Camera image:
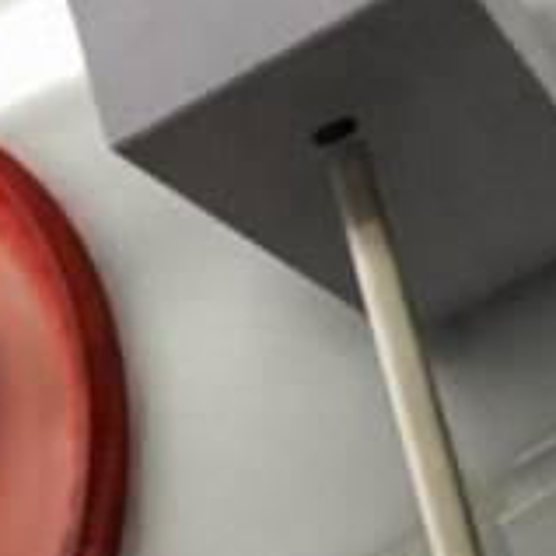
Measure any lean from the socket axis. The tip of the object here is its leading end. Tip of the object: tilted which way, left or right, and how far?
6.5° to the right
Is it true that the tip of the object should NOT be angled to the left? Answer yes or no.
no
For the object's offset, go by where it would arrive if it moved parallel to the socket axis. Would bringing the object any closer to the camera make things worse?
Yes
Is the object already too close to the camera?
Yes
